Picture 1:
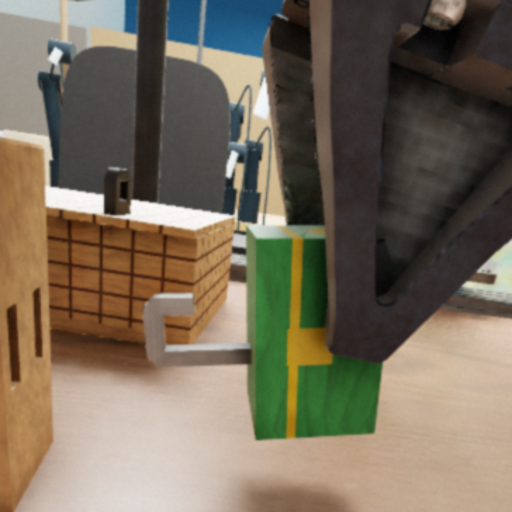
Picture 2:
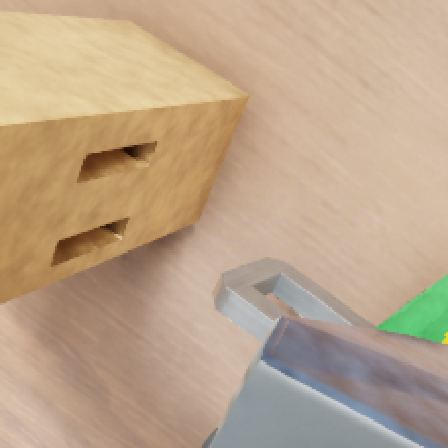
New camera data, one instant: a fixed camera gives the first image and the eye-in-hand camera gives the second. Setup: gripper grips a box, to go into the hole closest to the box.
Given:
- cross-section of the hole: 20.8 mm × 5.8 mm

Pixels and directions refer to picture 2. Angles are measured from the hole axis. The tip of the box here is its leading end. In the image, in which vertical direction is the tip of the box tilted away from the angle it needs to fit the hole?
Up
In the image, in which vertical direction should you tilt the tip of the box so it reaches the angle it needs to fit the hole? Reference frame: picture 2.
Down
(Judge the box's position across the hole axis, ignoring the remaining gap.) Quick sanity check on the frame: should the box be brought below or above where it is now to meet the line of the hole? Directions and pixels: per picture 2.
Above
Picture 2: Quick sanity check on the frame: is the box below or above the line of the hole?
Below
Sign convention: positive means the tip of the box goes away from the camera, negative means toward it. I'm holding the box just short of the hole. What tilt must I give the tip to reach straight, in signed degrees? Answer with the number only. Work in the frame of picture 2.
-6
